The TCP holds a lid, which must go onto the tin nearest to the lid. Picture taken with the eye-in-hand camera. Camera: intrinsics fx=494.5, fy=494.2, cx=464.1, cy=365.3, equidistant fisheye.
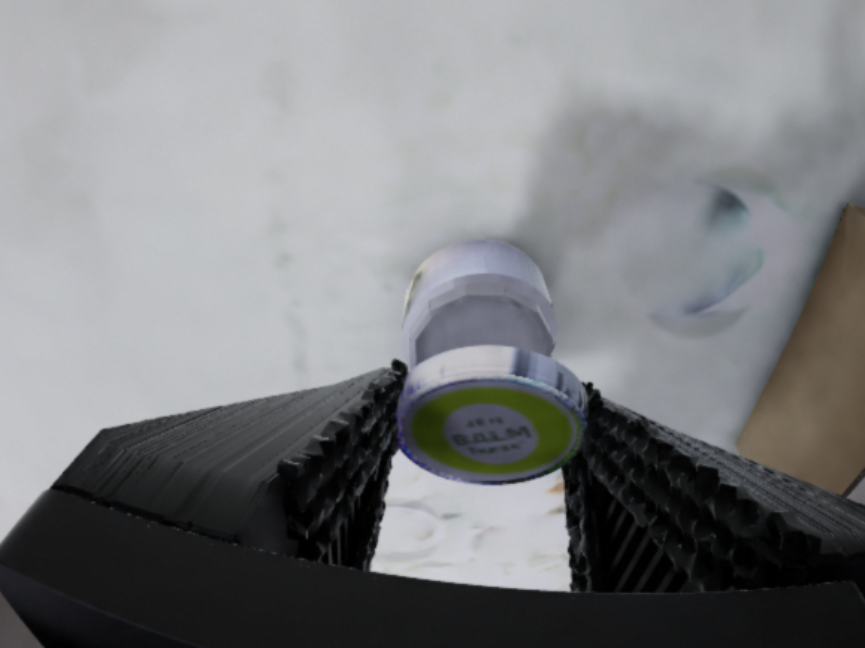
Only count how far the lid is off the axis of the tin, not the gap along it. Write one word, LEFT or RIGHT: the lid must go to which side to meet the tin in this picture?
LEFT

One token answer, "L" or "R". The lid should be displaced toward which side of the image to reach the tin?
L

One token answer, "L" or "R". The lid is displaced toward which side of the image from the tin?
R

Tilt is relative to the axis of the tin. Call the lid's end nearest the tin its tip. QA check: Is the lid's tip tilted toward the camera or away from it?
The tip is tilted 6° toward the camera.

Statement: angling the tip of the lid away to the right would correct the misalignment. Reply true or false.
false

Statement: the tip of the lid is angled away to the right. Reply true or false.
true
